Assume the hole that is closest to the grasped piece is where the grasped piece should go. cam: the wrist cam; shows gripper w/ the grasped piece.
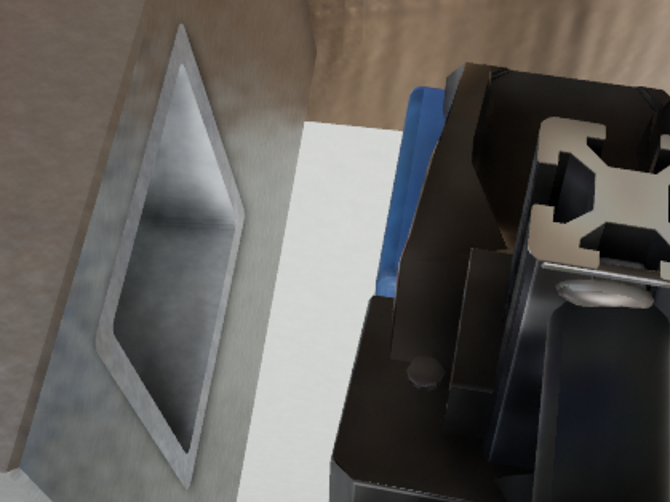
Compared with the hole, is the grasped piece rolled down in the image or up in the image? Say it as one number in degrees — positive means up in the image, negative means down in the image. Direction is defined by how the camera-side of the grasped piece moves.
16
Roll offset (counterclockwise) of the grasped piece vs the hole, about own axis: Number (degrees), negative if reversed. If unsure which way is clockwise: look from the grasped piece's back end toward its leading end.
-16
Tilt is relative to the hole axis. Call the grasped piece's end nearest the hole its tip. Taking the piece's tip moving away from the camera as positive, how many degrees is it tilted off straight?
-5°
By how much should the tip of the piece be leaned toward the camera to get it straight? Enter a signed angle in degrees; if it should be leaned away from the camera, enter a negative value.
-5°
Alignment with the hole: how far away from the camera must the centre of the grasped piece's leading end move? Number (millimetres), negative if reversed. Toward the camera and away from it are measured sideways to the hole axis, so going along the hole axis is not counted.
0.2
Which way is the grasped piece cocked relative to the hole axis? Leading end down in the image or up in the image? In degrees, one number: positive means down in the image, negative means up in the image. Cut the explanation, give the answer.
-5
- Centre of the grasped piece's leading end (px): [384, 273]
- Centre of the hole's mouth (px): [184, 265]
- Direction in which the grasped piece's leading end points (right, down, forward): [-0.99, -0.13, -0.04]
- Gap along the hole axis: 21.5 mm
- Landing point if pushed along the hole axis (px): [184, 264]
